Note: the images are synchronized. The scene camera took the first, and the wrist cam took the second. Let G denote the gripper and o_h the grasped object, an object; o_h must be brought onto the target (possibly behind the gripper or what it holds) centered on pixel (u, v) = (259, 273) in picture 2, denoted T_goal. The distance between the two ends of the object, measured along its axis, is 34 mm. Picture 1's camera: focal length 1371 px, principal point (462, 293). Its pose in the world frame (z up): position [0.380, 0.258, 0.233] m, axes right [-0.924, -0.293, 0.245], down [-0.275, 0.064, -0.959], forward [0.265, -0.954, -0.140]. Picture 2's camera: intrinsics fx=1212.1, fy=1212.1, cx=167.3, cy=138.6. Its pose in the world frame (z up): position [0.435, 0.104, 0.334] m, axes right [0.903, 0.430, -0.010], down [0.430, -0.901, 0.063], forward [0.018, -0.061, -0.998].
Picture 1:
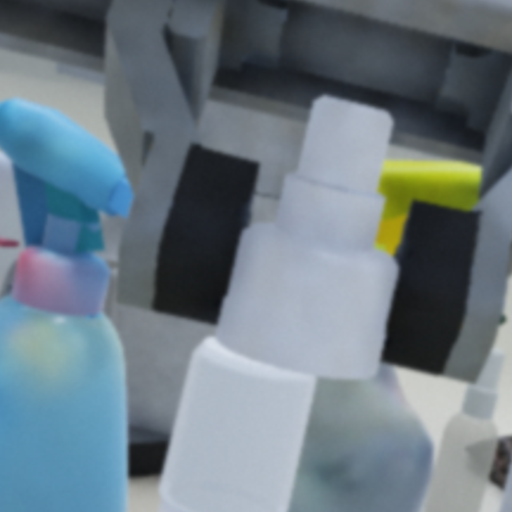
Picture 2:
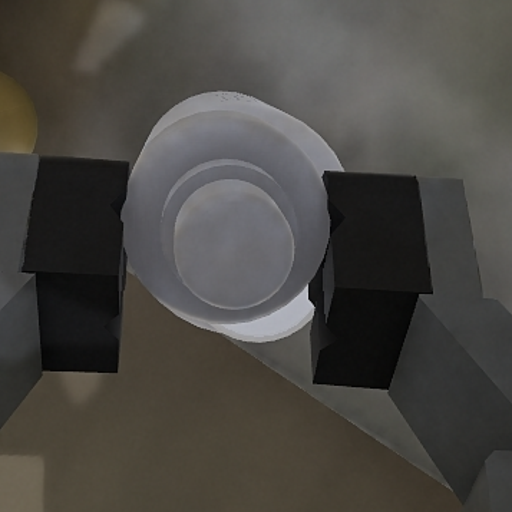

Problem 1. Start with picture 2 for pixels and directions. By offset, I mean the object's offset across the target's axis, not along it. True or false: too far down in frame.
False
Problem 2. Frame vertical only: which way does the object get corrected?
Toward the bottom
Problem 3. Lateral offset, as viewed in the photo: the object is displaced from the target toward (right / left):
Left
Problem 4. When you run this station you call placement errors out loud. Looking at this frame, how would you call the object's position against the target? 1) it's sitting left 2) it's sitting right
1
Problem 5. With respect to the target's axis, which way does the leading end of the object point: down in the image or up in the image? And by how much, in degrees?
0°
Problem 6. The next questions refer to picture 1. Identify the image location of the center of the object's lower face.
(296, 354)
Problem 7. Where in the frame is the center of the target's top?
(258, 352)
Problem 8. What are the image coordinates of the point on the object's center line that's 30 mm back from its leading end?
(348, 133)
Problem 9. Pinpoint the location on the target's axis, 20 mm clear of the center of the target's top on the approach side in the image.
(291, 212)
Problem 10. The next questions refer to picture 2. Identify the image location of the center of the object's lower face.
(220, 204)
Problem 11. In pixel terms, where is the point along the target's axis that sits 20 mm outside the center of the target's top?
(271, 307)
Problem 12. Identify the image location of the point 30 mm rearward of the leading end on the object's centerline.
(232, 244)
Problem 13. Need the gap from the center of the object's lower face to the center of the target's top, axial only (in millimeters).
3 mm
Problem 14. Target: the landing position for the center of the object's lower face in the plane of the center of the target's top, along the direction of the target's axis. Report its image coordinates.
(219, 201)
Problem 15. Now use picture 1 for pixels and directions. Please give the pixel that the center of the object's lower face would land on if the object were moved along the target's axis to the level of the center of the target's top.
(291, 373)
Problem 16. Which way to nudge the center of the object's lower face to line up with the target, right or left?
left
